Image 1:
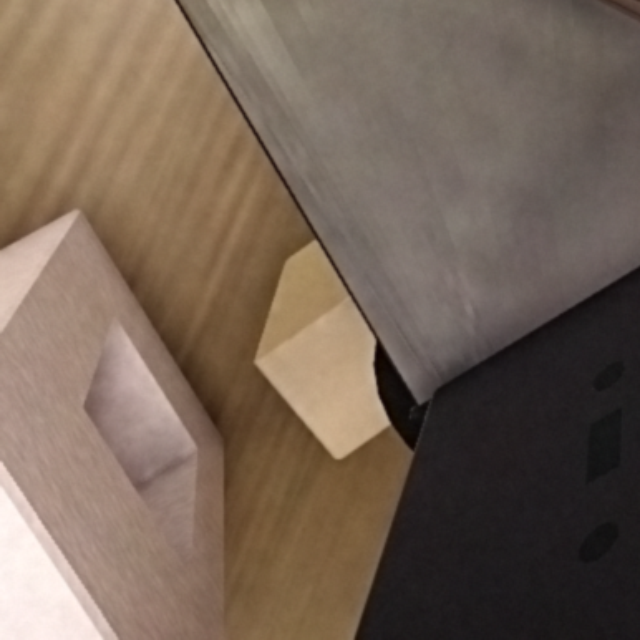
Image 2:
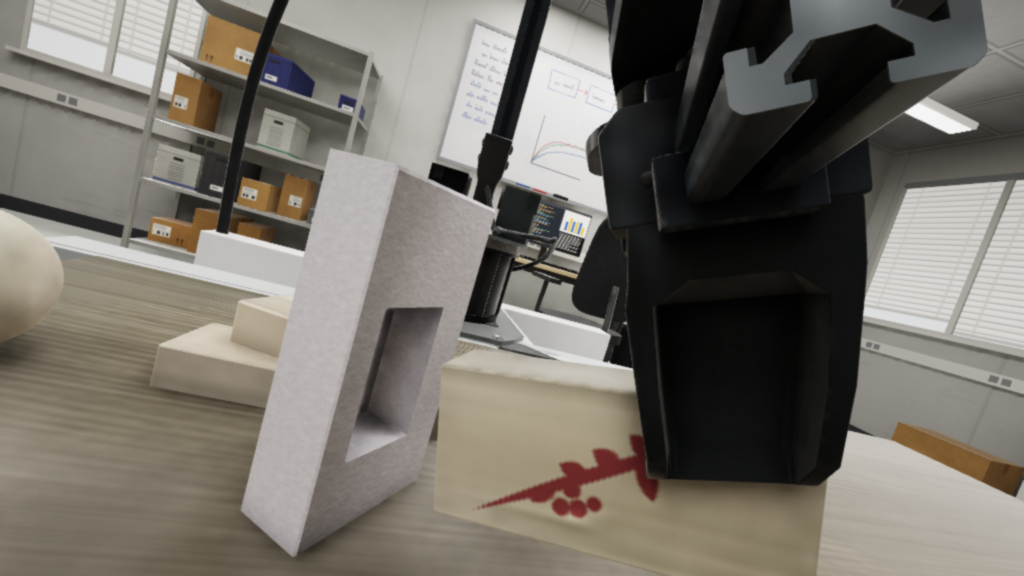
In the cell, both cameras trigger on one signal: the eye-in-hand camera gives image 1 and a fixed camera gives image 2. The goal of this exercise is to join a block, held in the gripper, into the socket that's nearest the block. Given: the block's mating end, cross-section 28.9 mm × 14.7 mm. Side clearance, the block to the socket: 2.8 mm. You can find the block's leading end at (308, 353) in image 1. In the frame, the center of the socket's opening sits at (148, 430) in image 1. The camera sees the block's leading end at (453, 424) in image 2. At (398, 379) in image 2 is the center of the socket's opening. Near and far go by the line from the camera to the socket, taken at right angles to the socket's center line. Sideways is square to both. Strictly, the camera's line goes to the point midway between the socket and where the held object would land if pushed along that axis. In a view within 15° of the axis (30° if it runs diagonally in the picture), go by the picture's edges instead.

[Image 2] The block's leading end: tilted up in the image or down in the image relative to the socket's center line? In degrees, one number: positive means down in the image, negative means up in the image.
14.9
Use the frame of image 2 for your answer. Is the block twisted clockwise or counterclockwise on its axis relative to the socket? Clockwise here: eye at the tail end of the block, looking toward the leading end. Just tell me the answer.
Counterclockwise
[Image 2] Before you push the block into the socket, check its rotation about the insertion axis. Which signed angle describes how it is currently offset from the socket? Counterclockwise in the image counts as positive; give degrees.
+2.9°
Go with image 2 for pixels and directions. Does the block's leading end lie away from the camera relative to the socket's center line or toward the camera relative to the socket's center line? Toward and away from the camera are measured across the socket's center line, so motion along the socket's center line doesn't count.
Toward
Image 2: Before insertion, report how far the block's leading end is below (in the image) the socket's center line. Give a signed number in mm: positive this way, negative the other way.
3
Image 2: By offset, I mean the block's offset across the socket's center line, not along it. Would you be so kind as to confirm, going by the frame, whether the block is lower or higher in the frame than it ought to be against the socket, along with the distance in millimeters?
Lower, 3 mm
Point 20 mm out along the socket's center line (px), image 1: (311, 330)
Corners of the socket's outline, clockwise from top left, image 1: (114, 314), (197, 448), (190, 575), (82, 407)
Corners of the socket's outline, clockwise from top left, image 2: (386, 307), (443, 307), (407, 435), (344, 463)
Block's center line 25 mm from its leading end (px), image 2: (575, 449)
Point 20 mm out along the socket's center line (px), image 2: (469, 416)
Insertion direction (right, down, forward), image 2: [-0.86, -0.30, 0.41]
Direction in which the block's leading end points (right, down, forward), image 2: [-0.95, -0.08, 0.30]
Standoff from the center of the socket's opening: 18 mm
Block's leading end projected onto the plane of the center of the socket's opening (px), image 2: (387, 388)
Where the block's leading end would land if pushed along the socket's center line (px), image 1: (161, 444)
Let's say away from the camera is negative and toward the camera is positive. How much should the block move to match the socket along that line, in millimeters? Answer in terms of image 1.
+3 mm
